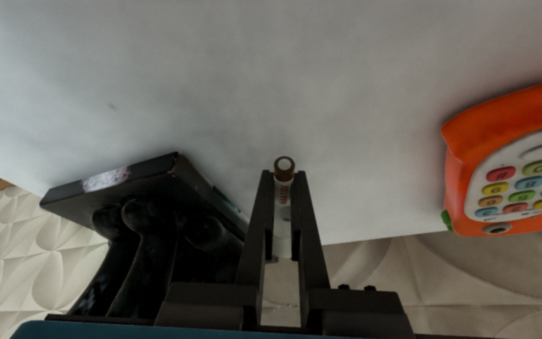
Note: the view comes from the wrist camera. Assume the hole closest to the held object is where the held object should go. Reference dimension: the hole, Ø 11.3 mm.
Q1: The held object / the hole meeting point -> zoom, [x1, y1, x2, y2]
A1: [220, 150, 320, 250]
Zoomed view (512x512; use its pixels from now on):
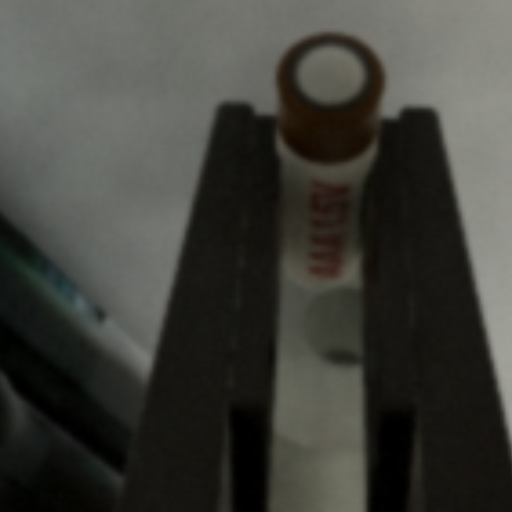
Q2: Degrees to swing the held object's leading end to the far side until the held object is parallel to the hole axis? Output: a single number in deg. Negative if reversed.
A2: -9
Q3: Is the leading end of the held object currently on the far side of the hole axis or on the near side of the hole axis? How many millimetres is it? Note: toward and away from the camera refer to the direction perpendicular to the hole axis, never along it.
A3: 3.4 mm to the far side
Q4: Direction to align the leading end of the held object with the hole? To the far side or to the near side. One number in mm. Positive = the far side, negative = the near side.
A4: -3.4
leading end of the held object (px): x=320, y=252
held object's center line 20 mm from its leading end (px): x=324, y=181
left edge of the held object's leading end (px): x=279, y=247
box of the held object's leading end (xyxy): [278, 214, 362, 291]
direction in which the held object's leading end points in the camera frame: [0.02, 0.49, 0.87]
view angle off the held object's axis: 23 deg
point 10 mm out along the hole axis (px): x=351, y=286
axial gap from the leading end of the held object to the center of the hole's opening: 11.6 mm
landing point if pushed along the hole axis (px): x=316, y=298
